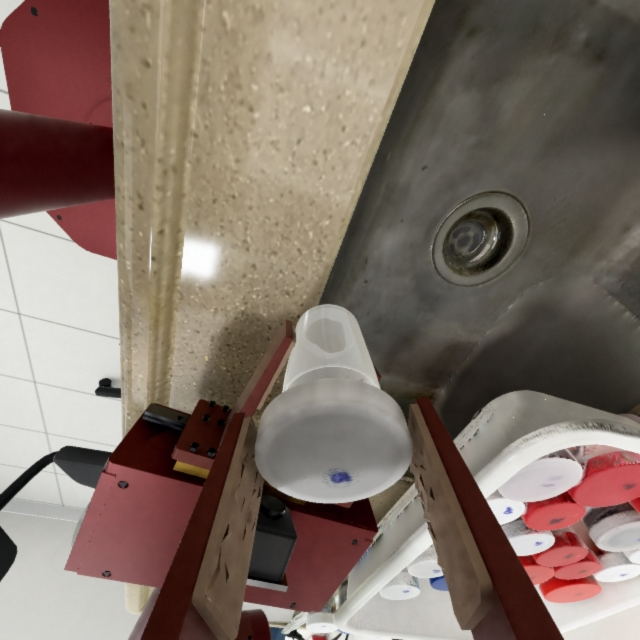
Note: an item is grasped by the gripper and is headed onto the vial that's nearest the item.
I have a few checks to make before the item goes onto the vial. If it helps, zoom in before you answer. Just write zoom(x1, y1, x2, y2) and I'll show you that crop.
zoom(200, 290, 470, 560)
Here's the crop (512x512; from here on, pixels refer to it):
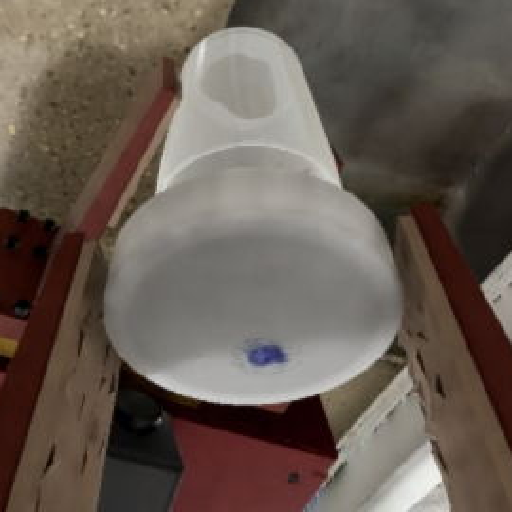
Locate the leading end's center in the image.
x=250, y=271
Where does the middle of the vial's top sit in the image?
x=250, y=219
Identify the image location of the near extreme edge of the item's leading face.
x=244, y=165
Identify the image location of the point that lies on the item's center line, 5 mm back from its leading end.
x=252, y=299
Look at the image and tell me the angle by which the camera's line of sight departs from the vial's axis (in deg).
47 degrees
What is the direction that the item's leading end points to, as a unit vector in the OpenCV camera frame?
[-0.01, -0.48, 0.88]
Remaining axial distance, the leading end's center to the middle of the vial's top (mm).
21.3 mm
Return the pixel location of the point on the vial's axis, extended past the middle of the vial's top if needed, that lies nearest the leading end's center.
x=255, y=316
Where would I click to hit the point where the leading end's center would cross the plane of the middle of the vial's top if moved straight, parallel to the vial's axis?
x=245, y=177
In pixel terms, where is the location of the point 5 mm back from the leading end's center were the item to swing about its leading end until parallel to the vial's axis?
x=252, y=300
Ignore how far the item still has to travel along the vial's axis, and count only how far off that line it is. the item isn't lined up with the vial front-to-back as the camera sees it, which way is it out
forward, toward the camera
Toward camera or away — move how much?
11.5 mm away from the camera.
